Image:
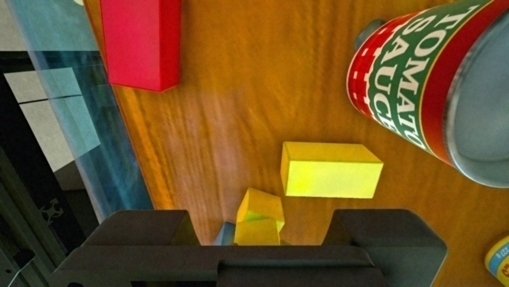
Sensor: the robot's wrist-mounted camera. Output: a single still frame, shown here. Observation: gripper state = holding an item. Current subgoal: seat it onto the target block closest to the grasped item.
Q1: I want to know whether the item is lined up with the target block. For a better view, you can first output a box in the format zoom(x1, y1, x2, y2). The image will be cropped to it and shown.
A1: zoom(210, 170, 310, 270)
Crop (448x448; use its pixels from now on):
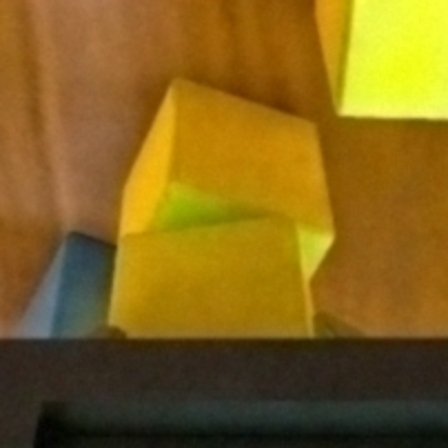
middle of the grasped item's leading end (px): [222, 290]
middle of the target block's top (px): [221, 273]
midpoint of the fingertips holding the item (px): [218, 336]
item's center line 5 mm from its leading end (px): [222, 315]
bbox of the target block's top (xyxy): [107, 182, 339, 356]
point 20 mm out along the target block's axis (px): [223, 380]
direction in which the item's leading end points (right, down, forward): [0.02, -0.42, 0.91]
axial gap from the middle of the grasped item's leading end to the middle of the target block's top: 1.1 mm
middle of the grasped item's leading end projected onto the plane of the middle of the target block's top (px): [222, 285]
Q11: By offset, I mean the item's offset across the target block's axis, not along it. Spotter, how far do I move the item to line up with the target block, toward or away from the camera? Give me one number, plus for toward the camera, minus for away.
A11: +2.6 mm
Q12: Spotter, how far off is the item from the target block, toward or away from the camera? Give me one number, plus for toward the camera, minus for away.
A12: -2.6 mm
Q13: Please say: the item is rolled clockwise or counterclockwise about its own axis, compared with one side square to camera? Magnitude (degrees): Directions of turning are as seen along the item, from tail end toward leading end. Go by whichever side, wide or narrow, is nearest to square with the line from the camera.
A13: counterclockwise, 9 degrees
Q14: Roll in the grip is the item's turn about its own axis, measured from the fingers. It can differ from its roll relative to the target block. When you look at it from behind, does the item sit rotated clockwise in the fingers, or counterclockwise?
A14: counterclockwise
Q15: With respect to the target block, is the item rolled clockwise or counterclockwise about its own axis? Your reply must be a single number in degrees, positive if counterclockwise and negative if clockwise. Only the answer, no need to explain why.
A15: 31
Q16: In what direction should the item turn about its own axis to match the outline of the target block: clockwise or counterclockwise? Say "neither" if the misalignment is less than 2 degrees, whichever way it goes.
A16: clockwise
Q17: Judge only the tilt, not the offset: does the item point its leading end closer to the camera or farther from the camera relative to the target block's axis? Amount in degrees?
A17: closer, 1 degree
